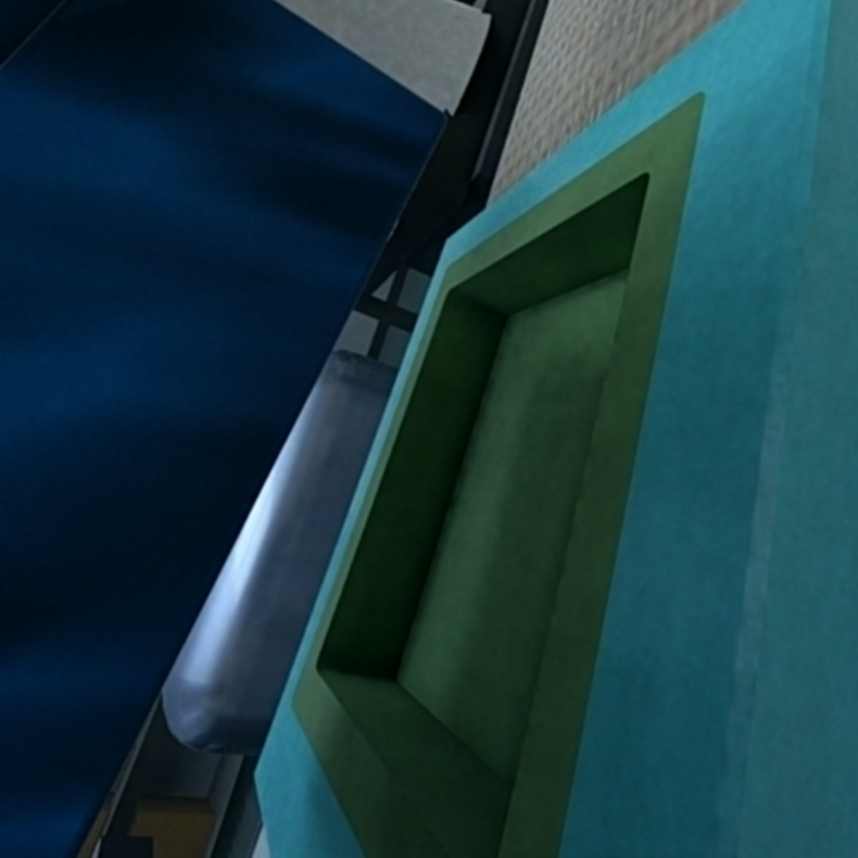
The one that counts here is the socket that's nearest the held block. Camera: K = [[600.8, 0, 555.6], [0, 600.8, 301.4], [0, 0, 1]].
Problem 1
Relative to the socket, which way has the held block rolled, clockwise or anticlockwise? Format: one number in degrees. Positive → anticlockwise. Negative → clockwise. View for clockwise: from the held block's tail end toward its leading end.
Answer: 1
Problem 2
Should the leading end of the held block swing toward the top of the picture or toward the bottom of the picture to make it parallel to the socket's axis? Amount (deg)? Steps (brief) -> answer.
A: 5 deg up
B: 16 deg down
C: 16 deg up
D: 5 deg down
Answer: Leading end at x=220, y=489
10 mm back along its center line: x=118, y=455
If it were straight, that would be at x=113, y=463
The difference has a component of 8.7 px toward the top of the picture
At about 11.32 px/mm, that's 8.7 / 11.32 = 0.8 mm
Its tail end leans asin(0.8 / 10) = 5° that way, so its leading end points toward the bottom of the picture
Final answer: A
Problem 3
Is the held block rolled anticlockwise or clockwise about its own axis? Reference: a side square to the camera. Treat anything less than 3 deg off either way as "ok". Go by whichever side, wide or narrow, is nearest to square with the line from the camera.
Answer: ok
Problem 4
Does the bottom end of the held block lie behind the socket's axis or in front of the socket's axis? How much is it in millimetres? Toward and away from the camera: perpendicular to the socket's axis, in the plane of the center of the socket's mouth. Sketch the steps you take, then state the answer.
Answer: Leading end at x=220, y=489, socket at x=453, y=463
Gap along the axis ≈ 27.6 mm
Pushed straight in, it lands at x=455, y=547
Its miss has a component of 27.1 px toward the viewer
Scale that way ≈ 2.81 px/mm
Offset = 27.1 / 2.81 = 9.6 mm
Final answer: in front, 9.6 mm
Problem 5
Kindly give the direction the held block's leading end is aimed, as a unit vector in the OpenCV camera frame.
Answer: [0.80, 0.46, 0.38]
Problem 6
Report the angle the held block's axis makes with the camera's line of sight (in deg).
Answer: 86 deg
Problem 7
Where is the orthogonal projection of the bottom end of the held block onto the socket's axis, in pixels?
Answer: x=254, y=401
